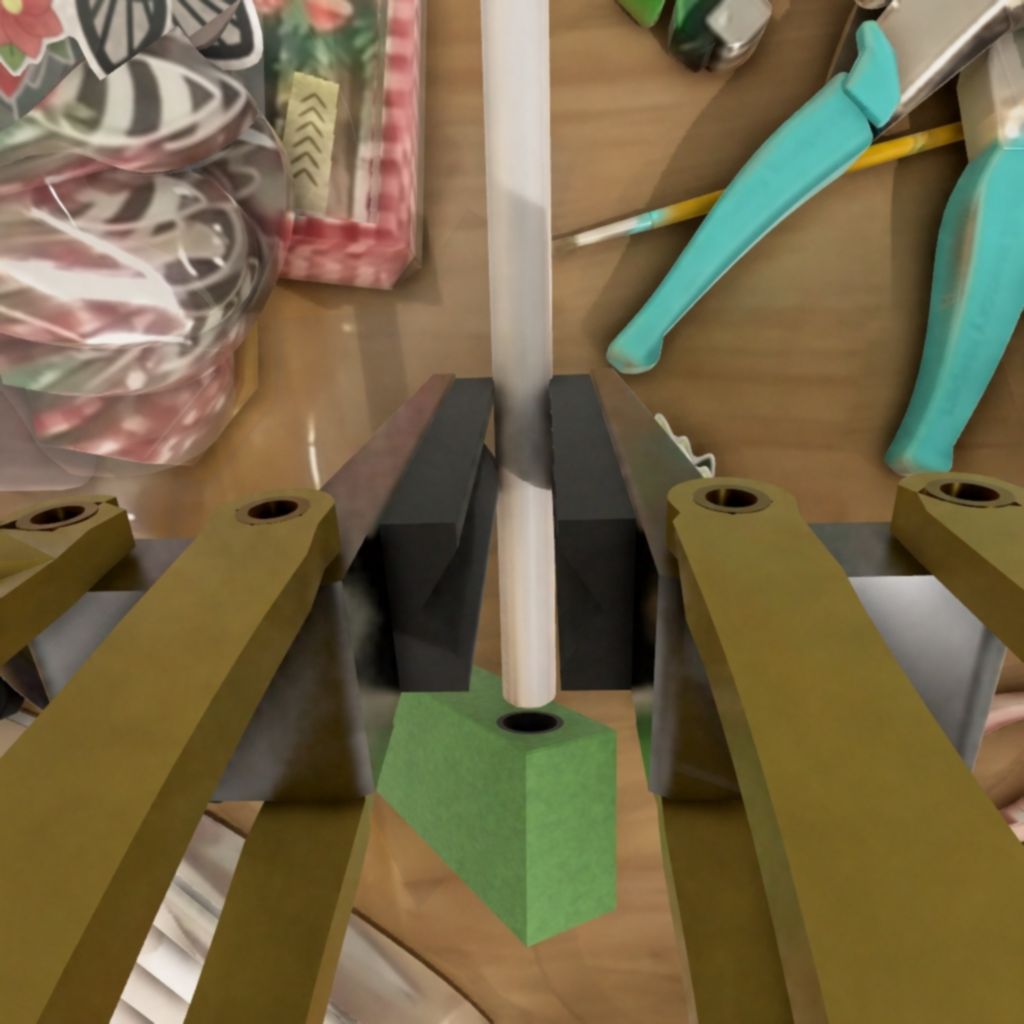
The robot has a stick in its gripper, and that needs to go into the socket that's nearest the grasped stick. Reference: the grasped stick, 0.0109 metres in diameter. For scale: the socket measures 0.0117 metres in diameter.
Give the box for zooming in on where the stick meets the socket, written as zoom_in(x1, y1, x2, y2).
zoom_in(380, 500, 670, 790)
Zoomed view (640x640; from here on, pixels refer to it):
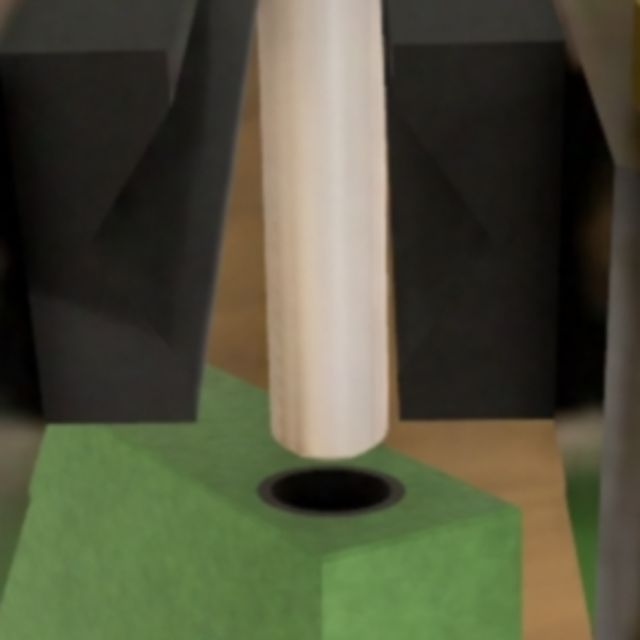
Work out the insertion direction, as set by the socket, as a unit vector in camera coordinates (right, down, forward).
[0.01, 1.00, 0.04]
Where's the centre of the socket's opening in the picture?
[331, 489]
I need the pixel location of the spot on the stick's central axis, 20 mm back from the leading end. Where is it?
[325, 235]
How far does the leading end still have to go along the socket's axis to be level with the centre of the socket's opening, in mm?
6.8 mm
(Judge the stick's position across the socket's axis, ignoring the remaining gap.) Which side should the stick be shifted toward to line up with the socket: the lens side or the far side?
the far side
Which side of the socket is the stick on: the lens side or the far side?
the lens side
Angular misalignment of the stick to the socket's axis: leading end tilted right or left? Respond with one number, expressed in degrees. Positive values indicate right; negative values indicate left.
1
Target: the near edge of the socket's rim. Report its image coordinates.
[331, 511]
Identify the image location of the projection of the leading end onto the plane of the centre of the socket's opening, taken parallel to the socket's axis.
[330, 504]
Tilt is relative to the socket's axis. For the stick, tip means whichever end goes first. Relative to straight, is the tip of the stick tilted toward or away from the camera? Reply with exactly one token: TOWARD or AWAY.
AWAY
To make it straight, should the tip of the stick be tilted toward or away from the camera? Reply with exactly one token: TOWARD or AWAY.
TOWARD
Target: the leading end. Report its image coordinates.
[329, 432]
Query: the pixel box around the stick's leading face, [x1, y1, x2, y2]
[271, 403, 388, 464]
